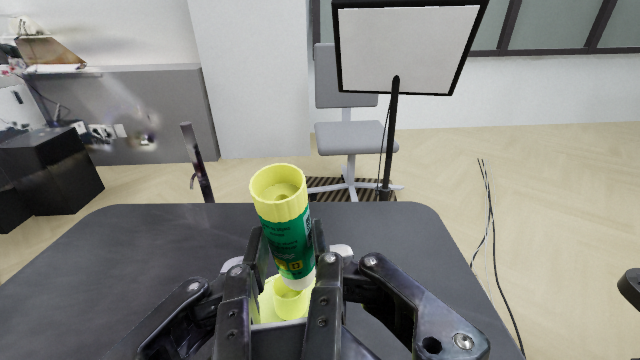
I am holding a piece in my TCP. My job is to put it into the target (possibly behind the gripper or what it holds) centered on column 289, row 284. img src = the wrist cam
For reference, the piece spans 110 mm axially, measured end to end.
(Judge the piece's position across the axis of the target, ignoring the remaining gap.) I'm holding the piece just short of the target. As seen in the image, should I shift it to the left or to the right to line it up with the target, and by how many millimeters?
To the left, 9.1 mm
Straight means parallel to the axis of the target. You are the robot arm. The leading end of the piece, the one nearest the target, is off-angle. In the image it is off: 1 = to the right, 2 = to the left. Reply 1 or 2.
1
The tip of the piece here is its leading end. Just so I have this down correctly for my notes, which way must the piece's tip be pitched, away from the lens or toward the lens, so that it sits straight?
Toward
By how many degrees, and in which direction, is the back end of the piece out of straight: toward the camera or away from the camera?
14°, toward the camera
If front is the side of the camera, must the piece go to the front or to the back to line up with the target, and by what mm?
To the back, 8.9 mm.
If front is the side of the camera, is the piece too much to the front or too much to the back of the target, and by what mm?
Too much to the front, 8.9 mm.
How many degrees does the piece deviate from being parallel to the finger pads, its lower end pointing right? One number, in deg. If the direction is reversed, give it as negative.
-1
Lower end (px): [299, 275]
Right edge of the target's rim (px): [305, 282]
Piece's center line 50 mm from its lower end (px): [291, 242]
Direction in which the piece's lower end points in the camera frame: [0.05, 0.71, 0.71]
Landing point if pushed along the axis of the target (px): [300, 291]
